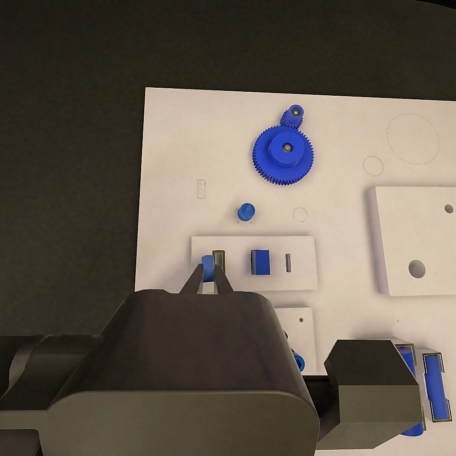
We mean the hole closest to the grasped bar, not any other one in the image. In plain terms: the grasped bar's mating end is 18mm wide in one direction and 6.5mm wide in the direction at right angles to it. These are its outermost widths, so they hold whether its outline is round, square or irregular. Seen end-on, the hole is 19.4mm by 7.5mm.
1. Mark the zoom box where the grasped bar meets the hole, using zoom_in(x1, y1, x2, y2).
zoom_in(160, 220, 260, 320)
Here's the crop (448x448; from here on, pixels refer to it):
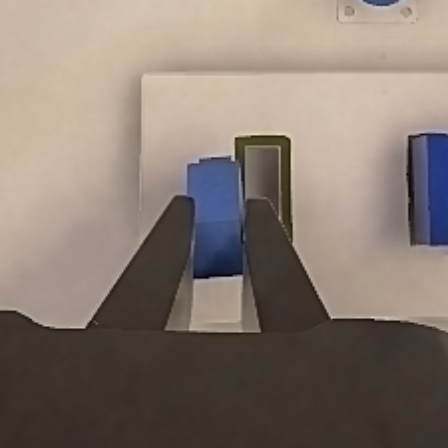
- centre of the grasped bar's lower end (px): (220, 202)
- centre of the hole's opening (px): (263, 193)
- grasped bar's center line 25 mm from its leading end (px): (216, 245)
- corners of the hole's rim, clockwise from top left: (244, 145), (281, 144), (282, 241), (244, 242)
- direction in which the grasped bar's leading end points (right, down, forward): [-0.06, -0.13, 0.99]
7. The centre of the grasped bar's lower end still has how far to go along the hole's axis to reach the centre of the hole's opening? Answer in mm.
Can't tell exactly from nearly end-on: probably 4 to 26 mm. A look from the side would settle it.
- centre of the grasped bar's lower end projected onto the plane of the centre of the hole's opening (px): (220, 202)
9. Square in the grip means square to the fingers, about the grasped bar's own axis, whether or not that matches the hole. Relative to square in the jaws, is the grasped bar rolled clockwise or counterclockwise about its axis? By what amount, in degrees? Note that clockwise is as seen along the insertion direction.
counterclockwise, 8.0°
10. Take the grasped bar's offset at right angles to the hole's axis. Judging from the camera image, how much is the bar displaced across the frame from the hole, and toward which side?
9 mm toward the left
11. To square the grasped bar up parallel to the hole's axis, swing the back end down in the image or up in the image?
up
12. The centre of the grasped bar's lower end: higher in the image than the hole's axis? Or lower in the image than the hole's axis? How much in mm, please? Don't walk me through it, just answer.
lower, 2 mm
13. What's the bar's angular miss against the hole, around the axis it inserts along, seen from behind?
5.5 degrees counterclockwise
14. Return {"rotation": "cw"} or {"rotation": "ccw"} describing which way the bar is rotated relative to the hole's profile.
{"rotation": "ccw"}
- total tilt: 17.2°
